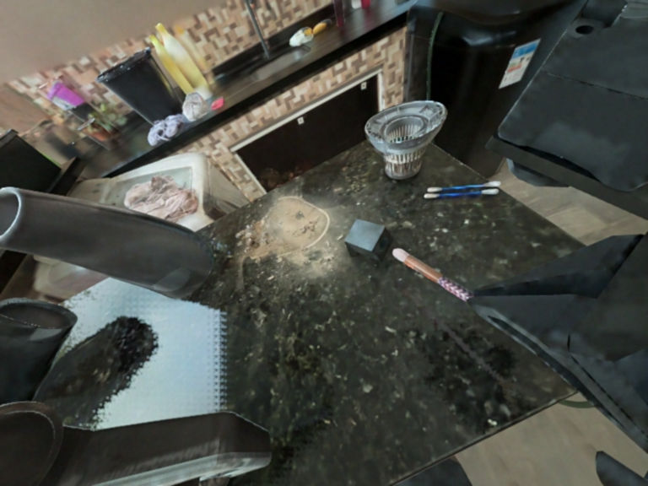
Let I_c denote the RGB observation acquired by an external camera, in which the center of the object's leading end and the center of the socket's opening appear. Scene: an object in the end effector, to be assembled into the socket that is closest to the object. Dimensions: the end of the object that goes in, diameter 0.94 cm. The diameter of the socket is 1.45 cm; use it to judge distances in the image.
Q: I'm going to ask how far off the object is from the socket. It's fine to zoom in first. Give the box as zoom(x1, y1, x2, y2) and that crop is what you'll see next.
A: zoom(330, 200, 430, 300)
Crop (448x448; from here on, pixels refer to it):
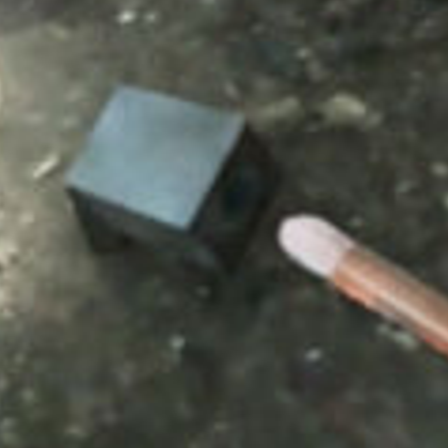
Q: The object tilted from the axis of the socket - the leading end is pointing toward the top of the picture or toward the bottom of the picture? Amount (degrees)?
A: 12° up
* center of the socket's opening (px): (240, 199)
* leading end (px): (285, 226)
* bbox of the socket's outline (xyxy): [220, 168, 259, 229]
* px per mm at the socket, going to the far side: 2.3
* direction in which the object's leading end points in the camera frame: [-0.55, -0.46, 0.70]
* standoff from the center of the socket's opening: 13.0 mm
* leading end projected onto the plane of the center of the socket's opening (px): (233, 208)
